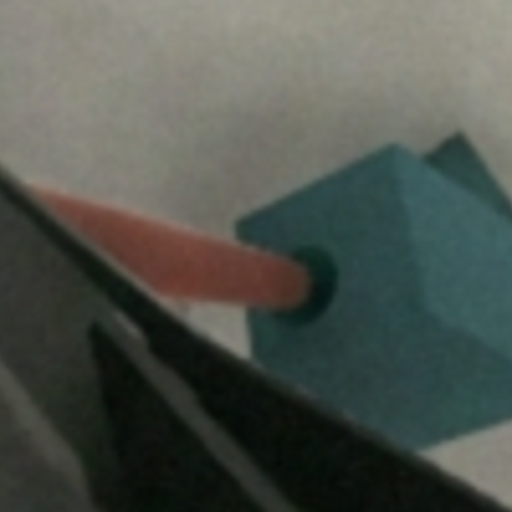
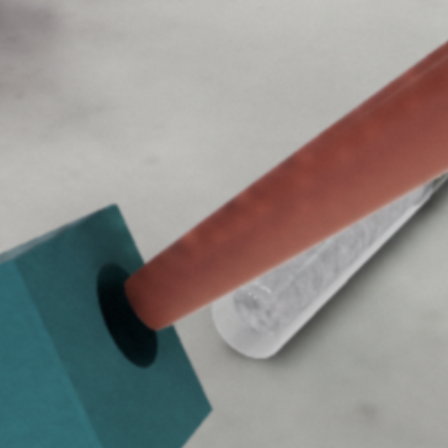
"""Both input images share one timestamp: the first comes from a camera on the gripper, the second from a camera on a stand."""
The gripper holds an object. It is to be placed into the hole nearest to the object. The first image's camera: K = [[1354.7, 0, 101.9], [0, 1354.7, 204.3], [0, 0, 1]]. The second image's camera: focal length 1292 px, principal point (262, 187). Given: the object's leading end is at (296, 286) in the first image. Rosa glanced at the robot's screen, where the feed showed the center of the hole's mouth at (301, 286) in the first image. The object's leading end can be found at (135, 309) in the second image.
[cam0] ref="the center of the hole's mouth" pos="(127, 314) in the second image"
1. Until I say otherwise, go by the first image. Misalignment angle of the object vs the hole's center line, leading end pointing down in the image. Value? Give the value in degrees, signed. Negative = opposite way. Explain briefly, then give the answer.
Leading end at (296, 286)
30 mm back along its center line: (134, 254)
If it were straight, that would be at (147, 208)
The difference has a component of 46.9 px down in the image
At about 8.4 px/mm, that's 46.9 / 8.4 = 5.6 mm
Its rear end leans asin(5.6 / 30) = 11° that way, so its leading end points up in the image
Answer: -11
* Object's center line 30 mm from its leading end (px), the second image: (381, 151)
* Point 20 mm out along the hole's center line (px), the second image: (301, 243)
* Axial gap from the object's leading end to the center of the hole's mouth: 0.8 mm
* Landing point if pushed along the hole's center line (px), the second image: (128, 312)
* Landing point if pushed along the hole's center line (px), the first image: (300, 288)
